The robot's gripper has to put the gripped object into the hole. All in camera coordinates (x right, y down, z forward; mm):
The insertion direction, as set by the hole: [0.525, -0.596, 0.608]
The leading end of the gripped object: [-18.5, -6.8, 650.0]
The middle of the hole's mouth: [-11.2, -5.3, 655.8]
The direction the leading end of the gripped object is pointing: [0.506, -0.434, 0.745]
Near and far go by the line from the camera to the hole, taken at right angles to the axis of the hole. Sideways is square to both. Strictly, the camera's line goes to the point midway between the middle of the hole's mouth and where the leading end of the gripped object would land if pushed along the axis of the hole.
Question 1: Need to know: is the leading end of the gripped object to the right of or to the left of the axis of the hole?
left

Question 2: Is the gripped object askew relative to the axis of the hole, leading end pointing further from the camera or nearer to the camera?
further

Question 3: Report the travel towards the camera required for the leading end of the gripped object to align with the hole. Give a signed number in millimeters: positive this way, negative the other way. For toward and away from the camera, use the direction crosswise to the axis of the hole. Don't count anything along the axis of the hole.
-2.1
